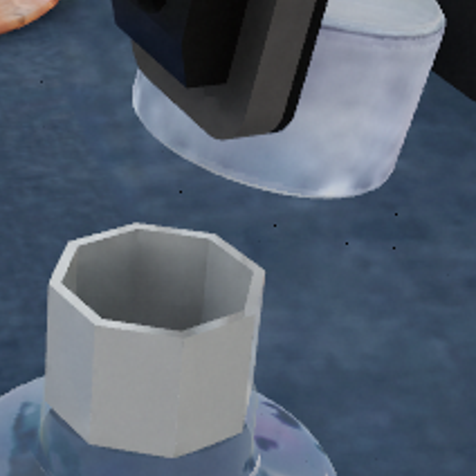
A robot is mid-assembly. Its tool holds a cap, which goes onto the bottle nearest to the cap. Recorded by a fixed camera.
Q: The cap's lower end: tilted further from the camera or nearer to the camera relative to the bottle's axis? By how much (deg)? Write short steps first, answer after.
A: Lower end at [259, 136]
10 mm back along its center line: [283, 62]
If it were straight, that would be at [267, 61]
The difference has a component of 1.7 px further from the camera
At about 3.33 px/mm, that's 1.7 / 3.33 = 0.5 mm
Its rear end leans asin(0.5 / 10) = 3° that way, so its lower end points nearer to the camera
So: 3° nearer

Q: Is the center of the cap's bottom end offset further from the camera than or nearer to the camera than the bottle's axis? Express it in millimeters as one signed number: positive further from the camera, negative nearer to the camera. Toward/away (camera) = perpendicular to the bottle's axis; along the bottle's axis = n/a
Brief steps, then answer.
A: Lower end at [259, 136], bottle at [159, 275]
Gap along the axis ≈ 17.4 mm
Pushed straight on, it lands at [246, 257]
Its miss has a component of 26.3 px further from the camera
Scale that way ≈ 4.1 px/mm
Offset = 26.3 / 4.1 = 6.4 mm
So: 6.4

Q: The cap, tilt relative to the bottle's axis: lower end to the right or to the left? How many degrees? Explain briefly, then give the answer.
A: Lower end at [259, 136]
10 mm back along its center line: [283, 62]
If it were straight, that would be at [267, 61]
The difference has a component of 15.8 px to the right
At about 8.41 px/mm, that's 15.8 / 8.41 = 1.9 mm
Its rear end leans asin(1.9 / 10) = 11° that way, so its lower end points to the left
So: 11° left

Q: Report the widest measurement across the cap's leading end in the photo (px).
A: 269

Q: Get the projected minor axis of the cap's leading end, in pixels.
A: 102

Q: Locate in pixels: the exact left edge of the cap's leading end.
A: [130, 101]

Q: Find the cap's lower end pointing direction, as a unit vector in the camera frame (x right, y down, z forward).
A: [-0.24, 0.86, 0.44]

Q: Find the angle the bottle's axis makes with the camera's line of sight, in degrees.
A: 58

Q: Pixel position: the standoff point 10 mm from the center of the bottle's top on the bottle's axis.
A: [165, 205]

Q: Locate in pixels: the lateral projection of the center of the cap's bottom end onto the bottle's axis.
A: [169, 151]
